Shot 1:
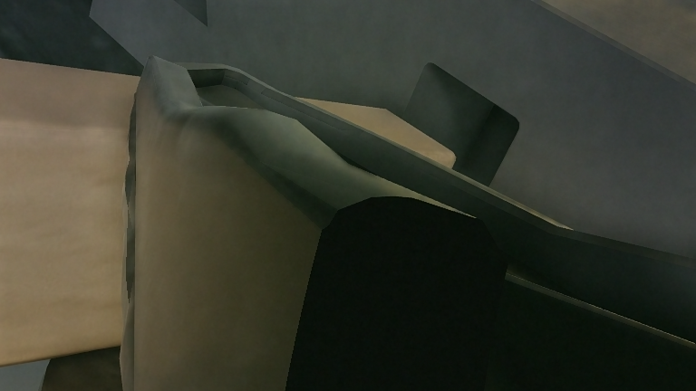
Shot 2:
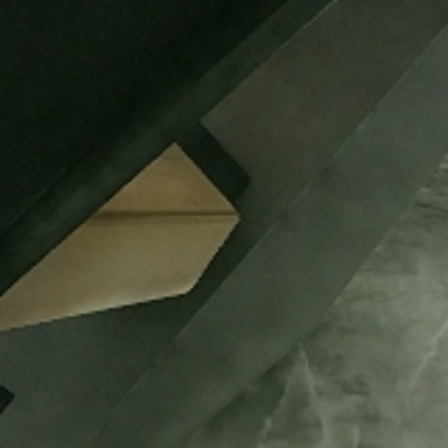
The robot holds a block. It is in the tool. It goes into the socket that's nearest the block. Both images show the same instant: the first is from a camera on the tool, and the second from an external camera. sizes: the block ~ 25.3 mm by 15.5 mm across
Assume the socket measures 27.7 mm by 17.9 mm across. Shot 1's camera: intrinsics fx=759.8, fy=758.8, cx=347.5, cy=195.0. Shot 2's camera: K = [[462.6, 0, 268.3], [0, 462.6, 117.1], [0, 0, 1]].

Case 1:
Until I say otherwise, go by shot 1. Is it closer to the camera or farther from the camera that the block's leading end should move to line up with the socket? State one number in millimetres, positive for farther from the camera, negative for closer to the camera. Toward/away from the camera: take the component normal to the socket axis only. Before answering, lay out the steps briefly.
Shot 1: leading end at (388, 205), socket at (433, 172)
Shot 2: leading end at (172, 200), socket at (173, 163)
Let g be the gap along the axis, d the offset away from shot 1's camera, and s the offset downward in shot 1
s ≈ 3.6 mm
In shot 1 it looks 7.4 mm out along the axis: 0.59 g + 0.81 d - 0.02 s = 7.4
In shot 2 it looks 6.0 mm across the axis (down is positive): 1.0 d - 0.08 s = 6.0
Solving: g = 4.0 mm, d = 6.3 mm
Final answer: -6.3
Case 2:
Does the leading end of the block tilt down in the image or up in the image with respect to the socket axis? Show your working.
Leading end at (388, 205)
50 mm back along its center line: (75, 211)
If it were straight, that would be at (76, 270)
The difference has a component of 58.3 px up in the image
At about 9.89 px/mm, that's 58.3 / 9.89 = 5.9 mm
Its back end leans asin(5.9 / 50) = 7° that way, so its leading end points down in the image
Final answer: down
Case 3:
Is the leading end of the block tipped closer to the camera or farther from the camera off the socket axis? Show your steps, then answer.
If it were straight, the block would be seen about 40° from end-on
It's seen about 39° from end-on
Its back end leans 40 - 39 = 1° closer to the camera, so its leading end points farther from the camera
Final answer: farther
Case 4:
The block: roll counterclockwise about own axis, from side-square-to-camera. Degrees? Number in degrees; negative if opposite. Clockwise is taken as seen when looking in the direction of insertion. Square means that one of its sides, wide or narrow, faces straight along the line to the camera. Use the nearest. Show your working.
Across its leading end, its midline runs from (356, 275) to (422, 129)
Square to the camera, that would run from (389, 289) to (386, 121)
So it's rolled about 31° clockwise
Final answer: -31
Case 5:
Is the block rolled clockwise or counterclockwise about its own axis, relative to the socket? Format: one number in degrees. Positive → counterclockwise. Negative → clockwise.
4
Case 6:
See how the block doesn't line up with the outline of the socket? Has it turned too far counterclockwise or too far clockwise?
counterclockwise
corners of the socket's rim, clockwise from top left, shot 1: (427, 59), (522, 122), (439, 281), (359, 213)
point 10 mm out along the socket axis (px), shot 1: (390, 179)
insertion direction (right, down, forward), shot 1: [0.67, -0.12, 0.73]
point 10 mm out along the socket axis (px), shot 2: (132, 159)
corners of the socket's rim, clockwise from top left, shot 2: (160, 77), (253, 180), (187, 259), (106, 149)
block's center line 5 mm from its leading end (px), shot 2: (149, 200)
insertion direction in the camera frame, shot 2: [0.45, 0.15, 0.88]
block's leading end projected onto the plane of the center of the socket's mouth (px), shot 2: (187, 200)
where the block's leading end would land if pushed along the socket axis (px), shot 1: (404, 202)
